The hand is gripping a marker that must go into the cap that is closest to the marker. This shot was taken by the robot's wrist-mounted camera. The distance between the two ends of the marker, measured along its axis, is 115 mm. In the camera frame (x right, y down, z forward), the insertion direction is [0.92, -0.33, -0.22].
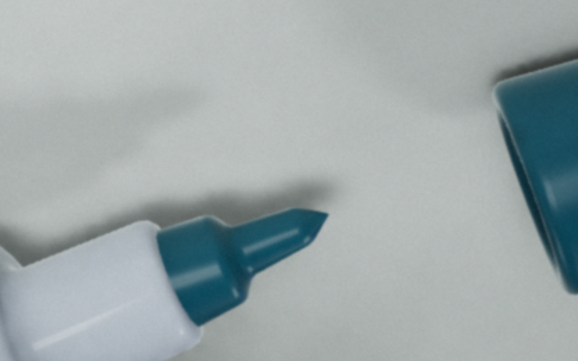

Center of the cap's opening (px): [526, 191]
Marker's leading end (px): [329, 213]
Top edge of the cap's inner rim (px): [498, 114]
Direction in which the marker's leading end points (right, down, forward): [0.89, -0.41, -0.21]
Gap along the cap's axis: 13.6 mm
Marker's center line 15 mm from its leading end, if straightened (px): [135, 276]
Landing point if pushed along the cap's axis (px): [514, 153]

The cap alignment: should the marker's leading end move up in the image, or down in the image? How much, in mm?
2.8 mm down

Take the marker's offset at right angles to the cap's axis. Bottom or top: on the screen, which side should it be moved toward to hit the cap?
bottom

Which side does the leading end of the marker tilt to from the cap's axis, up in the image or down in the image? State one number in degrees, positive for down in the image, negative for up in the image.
-5

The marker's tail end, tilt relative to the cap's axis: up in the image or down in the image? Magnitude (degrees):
5° down
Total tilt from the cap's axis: 5°
